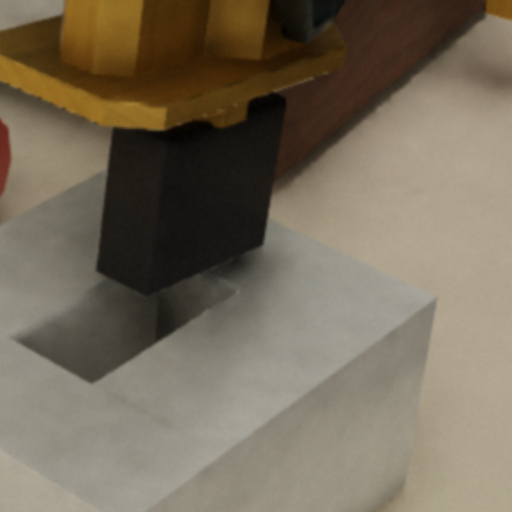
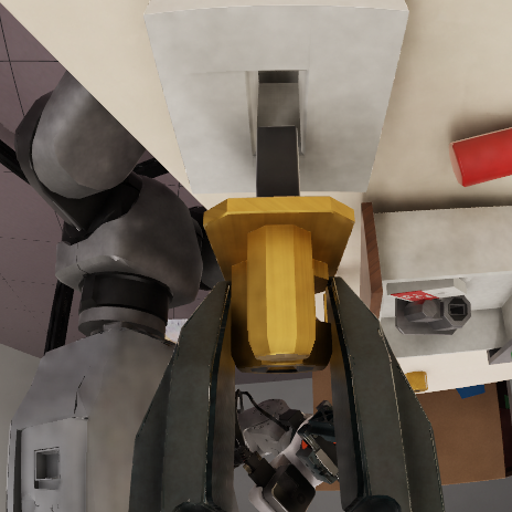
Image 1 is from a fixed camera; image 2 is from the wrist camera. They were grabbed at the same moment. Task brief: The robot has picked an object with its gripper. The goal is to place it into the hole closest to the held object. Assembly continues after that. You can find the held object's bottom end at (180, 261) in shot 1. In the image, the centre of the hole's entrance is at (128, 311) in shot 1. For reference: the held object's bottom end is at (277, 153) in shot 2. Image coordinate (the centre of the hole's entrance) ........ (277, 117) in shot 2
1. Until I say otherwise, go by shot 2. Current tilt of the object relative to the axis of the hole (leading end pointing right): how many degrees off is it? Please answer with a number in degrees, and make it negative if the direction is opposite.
-1
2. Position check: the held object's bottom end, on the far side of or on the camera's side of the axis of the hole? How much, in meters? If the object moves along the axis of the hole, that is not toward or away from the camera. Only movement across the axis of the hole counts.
far side, 0.010 m
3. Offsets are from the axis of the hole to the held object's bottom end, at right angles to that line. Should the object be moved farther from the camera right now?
No
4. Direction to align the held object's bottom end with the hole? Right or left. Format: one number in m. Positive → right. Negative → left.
0.000
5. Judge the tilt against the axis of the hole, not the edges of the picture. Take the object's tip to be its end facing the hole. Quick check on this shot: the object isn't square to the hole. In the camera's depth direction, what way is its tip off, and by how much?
Toward the camera, 7°
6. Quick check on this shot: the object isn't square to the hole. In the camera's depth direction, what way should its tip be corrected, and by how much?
Away from the camera, 7°
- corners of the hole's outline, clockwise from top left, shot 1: (13, 337), (160, 249), (238, 287), (92, 381)
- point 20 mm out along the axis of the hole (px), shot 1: (134, 182)
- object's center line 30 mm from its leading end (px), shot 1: (209, 54)
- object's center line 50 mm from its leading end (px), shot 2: (281, 339)
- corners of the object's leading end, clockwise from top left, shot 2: (256, 124), (297, 123), (294, 177), (260, 178)
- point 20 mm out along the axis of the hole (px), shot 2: (277, 177)
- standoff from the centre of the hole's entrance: 0.004 m
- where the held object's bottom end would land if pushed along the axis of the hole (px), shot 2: (277, 143)
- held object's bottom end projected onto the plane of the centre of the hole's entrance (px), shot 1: (179, 282)
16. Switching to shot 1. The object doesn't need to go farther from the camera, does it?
No, it doesn't.
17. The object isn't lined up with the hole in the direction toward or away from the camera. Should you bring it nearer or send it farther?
Nearer
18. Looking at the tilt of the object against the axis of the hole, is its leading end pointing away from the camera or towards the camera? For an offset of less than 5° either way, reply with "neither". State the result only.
towards
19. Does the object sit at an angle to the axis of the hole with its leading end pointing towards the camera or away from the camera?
towards
